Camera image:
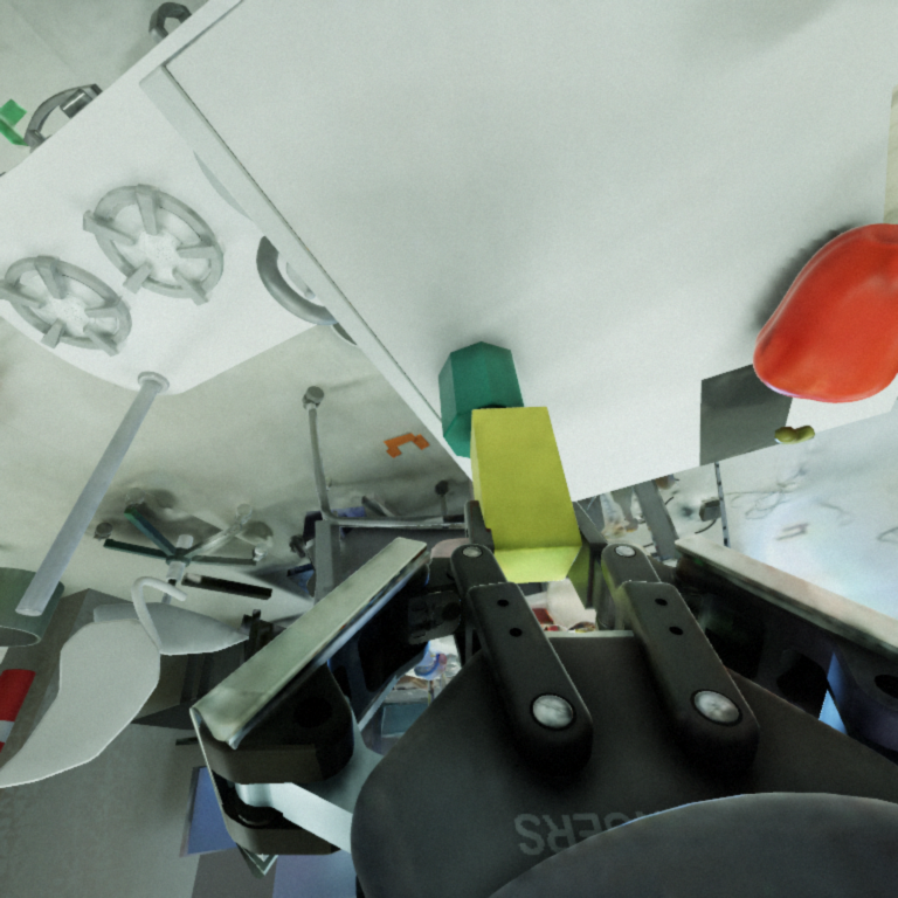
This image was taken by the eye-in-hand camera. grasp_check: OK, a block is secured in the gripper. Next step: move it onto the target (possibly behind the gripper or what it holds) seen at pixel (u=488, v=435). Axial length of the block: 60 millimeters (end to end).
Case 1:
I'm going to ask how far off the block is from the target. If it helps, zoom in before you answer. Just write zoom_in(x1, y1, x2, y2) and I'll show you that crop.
zoom_in(350, 310, 650, 610)
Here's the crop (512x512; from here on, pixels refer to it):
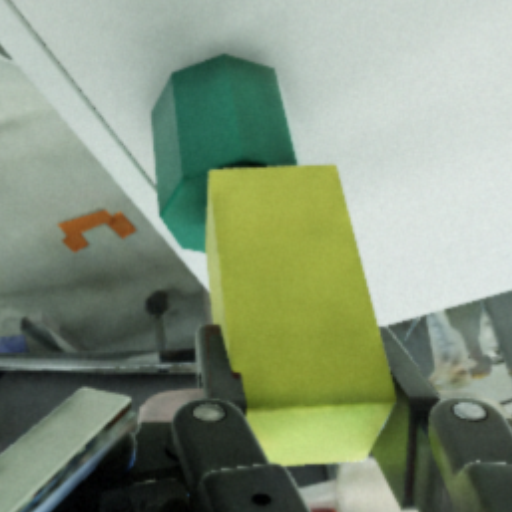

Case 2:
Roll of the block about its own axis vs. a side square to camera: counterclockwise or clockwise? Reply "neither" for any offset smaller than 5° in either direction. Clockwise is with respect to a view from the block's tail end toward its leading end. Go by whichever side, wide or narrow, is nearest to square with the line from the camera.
Clockwise

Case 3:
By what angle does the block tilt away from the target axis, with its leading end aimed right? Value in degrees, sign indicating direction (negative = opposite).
0.9

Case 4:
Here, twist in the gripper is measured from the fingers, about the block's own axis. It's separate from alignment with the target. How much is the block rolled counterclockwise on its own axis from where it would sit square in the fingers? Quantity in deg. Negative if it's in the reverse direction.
0.5

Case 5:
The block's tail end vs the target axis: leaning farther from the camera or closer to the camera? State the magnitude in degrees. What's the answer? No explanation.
Closer, 0.2°

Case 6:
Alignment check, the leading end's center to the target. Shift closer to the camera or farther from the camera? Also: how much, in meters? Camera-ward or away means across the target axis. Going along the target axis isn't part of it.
Farther, 0.006 m

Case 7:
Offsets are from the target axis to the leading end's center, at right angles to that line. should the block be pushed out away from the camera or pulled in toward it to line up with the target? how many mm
pushed out away from the camera, 6 mm
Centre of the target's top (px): (237, 213)
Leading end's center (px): (266, 206)
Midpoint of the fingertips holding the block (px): (287, 367)
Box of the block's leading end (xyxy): [204, 162, 337, 246]
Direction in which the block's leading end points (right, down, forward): [-0.05, -0.79, 0.61]
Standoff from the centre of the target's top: 0.004 m
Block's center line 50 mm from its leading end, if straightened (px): (303, 392)
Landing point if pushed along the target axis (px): (264, 194)
